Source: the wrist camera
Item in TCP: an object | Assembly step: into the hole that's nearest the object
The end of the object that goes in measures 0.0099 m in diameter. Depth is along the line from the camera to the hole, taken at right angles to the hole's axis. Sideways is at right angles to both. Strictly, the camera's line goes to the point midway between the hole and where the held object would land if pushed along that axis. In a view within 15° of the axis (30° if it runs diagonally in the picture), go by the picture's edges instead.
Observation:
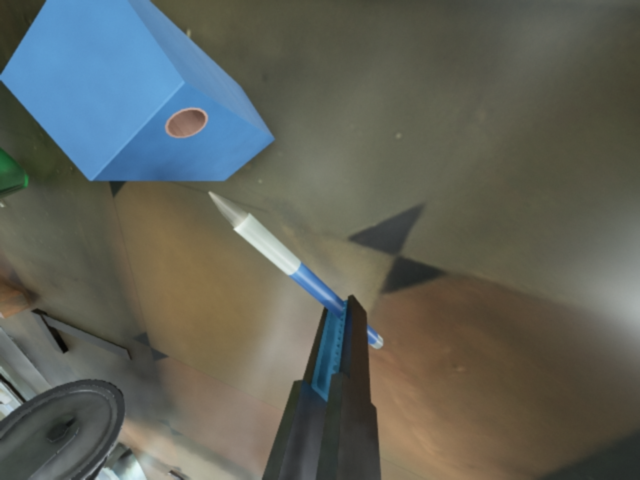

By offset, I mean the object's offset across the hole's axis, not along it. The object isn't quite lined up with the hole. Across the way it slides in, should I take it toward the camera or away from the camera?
away
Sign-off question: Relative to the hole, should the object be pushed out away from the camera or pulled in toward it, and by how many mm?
Out away from the camera, 1.9 mm
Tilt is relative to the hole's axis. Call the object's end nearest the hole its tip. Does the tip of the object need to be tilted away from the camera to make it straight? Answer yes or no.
yes
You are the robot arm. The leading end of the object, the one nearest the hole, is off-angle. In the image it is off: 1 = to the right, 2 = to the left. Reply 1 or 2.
2
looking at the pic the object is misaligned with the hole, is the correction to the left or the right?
to the right
